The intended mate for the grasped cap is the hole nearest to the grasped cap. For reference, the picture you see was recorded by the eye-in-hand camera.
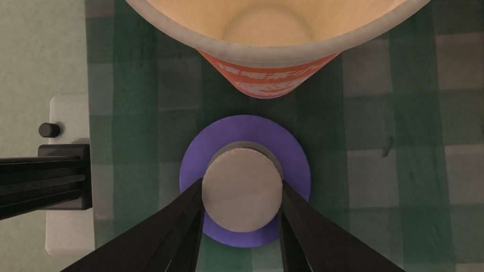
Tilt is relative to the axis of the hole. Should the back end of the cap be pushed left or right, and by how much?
Left, 3.6°
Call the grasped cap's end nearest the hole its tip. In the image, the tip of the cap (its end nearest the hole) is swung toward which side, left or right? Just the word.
left
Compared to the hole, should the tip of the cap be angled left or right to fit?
Right.
